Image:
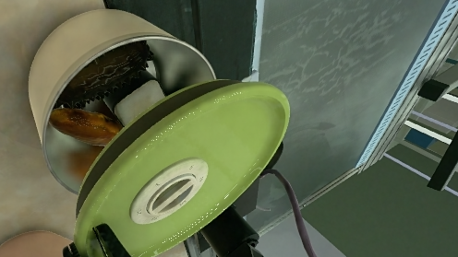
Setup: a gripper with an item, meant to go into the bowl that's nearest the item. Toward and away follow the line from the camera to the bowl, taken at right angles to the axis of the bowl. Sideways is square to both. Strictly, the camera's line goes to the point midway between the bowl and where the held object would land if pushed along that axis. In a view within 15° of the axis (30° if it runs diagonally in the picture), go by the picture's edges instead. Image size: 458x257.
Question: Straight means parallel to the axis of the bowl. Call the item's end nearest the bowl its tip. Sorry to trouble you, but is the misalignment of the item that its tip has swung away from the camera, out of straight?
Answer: No

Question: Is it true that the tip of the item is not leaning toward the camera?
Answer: No

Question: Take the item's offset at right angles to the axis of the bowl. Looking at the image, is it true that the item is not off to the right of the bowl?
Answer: No
